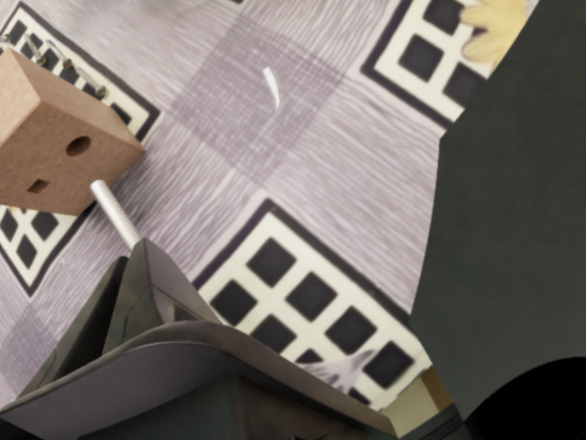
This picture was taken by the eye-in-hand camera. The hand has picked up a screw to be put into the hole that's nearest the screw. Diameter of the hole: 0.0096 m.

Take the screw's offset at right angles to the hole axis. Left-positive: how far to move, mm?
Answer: -2.1 mm
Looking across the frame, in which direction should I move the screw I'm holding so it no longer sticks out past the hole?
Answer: To the right.
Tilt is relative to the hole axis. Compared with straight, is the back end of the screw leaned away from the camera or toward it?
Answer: Away from the camera
